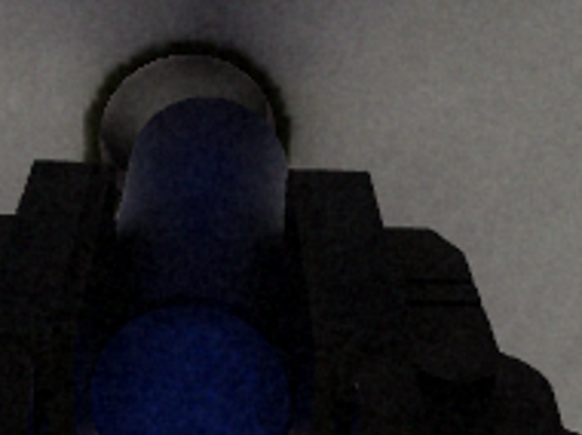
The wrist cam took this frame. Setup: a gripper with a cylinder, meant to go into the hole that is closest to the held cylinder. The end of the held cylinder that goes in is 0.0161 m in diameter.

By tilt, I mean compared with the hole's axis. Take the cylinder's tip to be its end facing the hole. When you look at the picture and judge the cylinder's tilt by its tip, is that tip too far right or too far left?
The tip is too far right.

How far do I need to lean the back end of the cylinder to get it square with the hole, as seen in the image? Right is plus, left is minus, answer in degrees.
5°

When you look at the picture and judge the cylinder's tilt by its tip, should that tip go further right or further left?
The tip should go further left.

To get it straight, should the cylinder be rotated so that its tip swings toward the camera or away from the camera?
Toward the camera

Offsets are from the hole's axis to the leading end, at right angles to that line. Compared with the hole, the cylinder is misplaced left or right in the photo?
Right

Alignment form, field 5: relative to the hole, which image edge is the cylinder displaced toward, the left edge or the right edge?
Right edge

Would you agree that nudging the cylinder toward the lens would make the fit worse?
No

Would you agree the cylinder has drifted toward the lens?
No

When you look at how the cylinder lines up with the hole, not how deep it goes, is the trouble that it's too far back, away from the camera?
Yes
